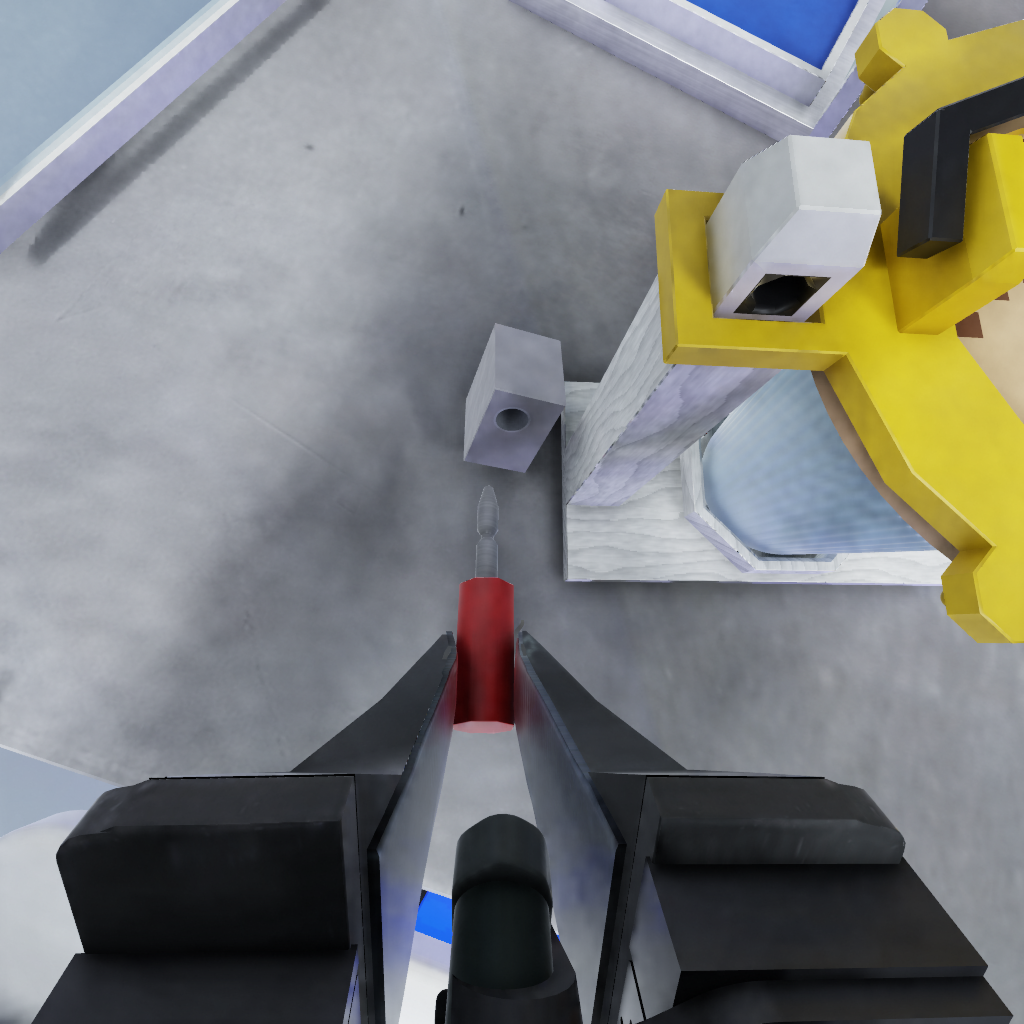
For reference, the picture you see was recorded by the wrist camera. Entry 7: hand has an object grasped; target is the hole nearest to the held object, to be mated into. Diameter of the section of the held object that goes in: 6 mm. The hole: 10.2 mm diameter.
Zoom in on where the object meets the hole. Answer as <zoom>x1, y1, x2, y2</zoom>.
<zoom>380, 360, 610, 590</zoom>
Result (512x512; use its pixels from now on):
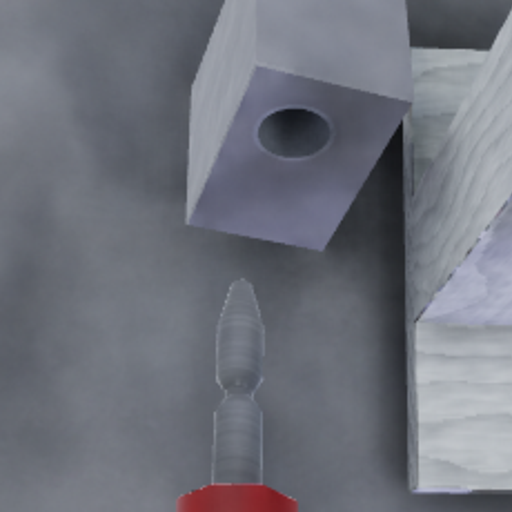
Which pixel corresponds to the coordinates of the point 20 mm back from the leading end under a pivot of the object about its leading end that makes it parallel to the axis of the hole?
[240, 416]
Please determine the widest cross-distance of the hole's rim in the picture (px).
73
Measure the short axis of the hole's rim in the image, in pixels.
49
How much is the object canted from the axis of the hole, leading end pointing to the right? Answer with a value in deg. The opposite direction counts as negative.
1
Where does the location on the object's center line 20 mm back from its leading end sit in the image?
[238, 417]
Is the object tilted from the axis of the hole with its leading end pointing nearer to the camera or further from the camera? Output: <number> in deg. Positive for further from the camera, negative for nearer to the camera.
0
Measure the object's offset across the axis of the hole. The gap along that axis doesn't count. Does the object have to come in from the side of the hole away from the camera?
Yes
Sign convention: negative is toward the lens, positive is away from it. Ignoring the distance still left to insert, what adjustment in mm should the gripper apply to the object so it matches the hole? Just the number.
-4.4
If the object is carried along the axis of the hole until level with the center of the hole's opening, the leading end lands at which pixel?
[242, 155]
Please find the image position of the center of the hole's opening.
[293, 133]
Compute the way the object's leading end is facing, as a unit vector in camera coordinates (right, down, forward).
[0.00, -0.85, 0.53]
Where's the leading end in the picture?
[241, 284]
